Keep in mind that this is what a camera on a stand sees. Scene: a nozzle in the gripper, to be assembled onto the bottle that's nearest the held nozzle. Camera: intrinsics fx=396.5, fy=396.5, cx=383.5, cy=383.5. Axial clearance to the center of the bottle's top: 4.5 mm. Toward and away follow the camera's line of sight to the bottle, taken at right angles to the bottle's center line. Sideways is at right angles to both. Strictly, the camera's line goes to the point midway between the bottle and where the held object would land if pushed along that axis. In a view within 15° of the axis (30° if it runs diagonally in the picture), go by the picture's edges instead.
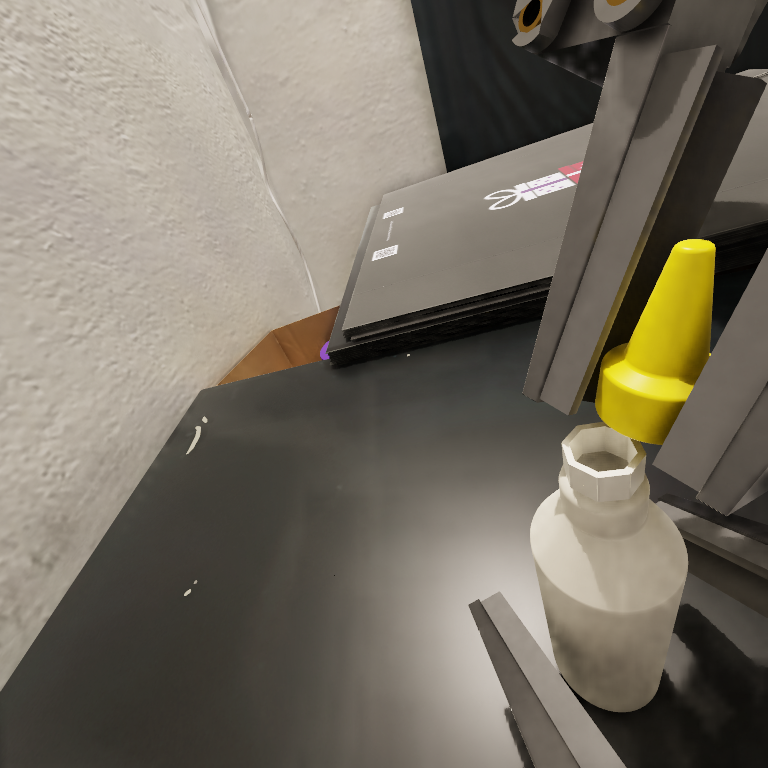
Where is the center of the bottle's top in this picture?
(601, 448)

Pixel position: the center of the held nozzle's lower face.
(650, 412)

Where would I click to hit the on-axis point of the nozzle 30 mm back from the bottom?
(688, 268)

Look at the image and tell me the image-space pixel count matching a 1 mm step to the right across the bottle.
5.5

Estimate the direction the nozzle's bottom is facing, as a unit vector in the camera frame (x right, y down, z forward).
[0.18, 0.80, 0.57]

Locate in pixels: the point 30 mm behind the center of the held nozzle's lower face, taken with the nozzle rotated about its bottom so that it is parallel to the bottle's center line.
(663, 277)

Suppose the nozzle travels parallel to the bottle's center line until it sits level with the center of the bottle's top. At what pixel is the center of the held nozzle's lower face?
(648, 427)

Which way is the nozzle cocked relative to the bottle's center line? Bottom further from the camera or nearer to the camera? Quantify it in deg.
nearer, 5 deg

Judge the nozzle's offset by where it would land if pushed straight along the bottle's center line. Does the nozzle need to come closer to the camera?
Yes.

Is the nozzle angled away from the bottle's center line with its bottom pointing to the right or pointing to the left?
left

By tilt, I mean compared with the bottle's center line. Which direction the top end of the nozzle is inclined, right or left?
It is inclined to the right.
